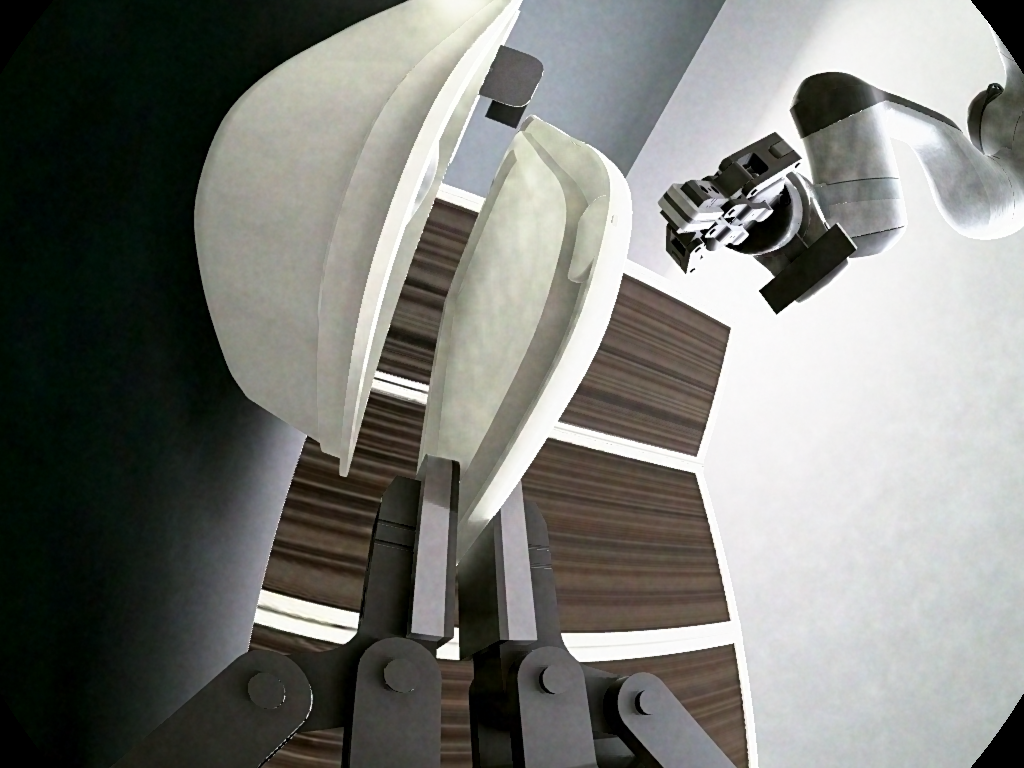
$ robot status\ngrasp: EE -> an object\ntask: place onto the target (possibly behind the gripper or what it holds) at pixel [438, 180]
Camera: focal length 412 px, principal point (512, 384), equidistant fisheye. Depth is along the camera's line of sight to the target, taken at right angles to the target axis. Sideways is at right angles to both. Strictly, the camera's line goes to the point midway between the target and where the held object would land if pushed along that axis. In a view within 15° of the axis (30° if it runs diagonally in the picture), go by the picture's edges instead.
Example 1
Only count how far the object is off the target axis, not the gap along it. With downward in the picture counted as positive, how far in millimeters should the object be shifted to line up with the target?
-27.9 mm
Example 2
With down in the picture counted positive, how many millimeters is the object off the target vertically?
27.9 mm
